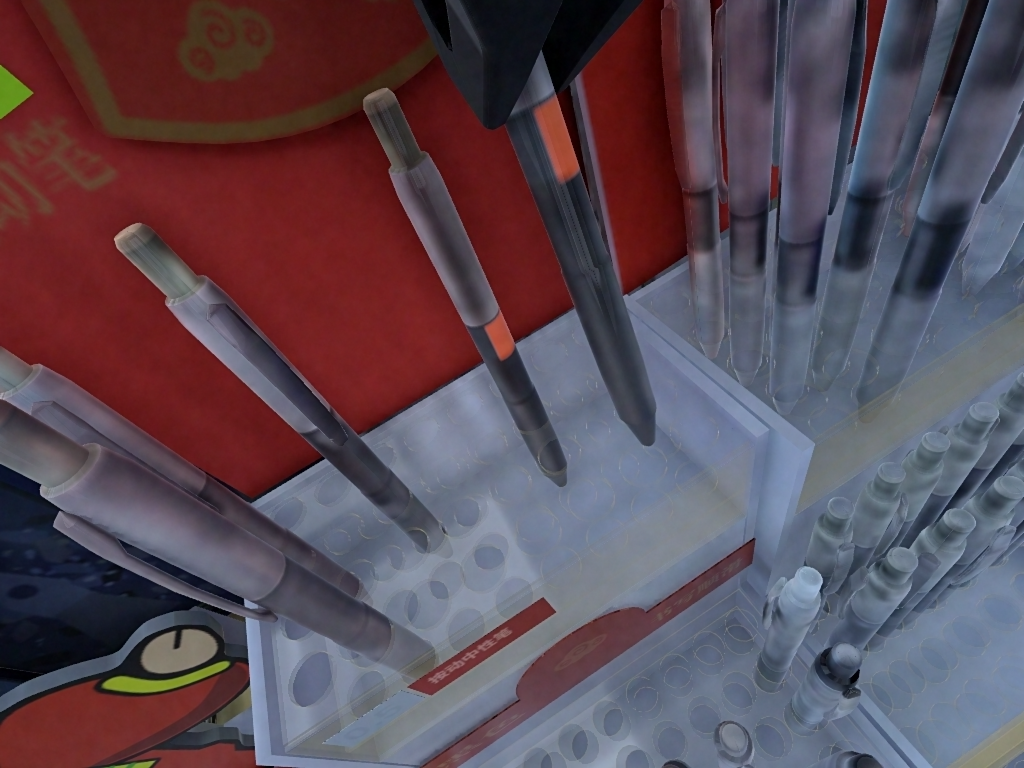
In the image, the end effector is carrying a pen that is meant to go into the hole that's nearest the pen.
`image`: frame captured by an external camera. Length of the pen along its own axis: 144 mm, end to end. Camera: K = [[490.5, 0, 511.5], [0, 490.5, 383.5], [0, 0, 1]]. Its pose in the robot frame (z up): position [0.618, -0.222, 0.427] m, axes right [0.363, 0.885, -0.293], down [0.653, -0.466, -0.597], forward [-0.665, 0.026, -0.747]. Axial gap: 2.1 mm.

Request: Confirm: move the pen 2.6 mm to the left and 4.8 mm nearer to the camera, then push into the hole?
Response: Not yet. Tilt the pen's back end 6.7° to the right and 12.3° nearer to the camera, pivoting on its bottom. Then make that move, and slide it straight in.

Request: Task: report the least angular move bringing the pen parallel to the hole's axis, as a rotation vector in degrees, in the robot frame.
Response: [-1, 14, 0]

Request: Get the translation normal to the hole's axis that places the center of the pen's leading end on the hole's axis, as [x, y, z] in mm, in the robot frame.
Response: [3.4, -4.3, 0.0]

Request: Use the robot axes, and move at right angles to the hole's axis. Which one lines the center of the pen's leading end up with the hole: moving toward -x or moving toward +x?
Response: +x

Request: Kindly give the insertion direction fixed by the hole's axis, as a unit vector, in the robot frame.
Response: [0.00, 0.00, -1.00]

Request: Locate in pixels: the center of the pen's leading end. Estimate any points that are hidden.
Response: (649, 443)

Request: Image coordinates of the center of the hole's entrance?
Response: (642, 463)

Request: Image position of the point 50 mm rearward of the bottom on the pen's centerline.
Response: (595, 294)

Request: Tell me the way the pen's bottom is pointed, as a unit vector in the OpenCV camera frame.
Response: [0.39, 0.72, 0.57]

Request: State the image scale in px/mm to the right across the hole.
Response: 3.7

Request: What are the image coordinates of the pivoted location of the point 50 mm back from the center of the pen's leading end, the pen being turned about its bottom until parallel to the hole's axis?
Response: (628, 317)

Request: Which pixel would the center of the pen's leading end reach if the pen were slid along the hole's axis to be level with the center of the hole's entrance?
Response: (649, 447)

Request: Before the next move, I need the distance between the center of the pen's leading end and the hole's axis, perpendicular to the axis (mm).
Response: 5.5 mm
